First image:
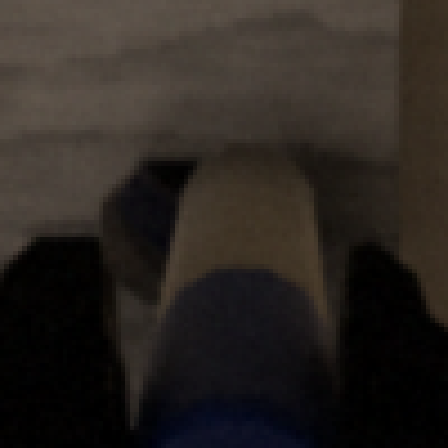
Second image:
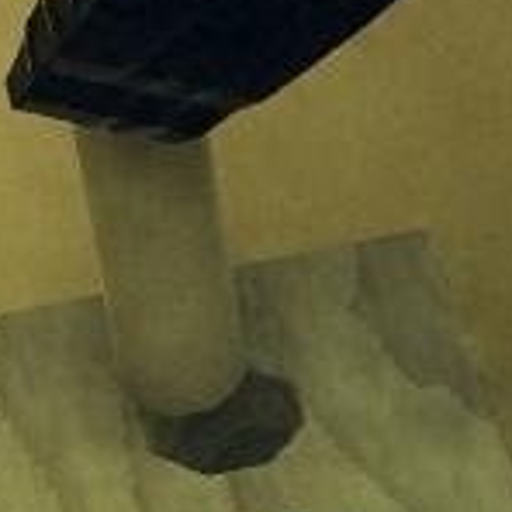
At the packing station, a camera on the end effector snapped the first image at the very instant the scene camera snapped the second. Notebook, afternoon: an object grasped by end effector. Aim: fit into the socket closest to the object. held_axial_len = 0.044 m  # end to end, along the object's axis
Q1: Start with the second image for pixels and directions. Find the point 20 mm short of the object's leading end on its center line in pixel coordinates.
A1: (144, 159)
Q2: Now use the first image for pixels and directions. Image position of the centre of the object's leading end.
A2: (247, 206)
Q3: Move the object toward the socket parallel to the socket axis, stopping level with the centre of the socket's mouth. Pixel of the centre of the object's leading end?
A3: (247, 204)
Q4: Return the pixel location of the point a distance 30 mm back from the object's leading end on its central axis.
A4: (241, 373)
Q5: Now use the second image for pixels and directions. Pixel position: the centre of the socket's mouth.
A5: (223, 414)
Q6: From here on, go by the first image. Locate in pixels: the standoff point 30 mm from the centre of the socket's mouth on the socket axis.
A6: (152, 424)
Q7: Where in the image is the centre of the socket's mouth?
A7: (180, 232)
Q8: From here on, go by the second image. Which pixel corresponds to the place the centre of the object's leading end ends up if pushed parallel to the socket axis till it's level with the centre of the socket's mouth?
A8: (183, 376)
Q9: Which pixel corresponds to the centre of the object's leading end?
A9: (182, 373)
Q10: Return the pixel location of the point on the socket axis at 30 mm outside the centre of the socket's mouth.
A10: (177, 81)
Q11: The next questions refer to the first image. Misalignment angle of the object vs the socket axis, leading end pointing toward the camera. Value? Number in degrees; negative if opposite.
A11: -1
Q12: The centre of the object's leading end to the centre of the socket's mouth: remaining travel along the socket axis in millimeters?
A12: 0.3 mm
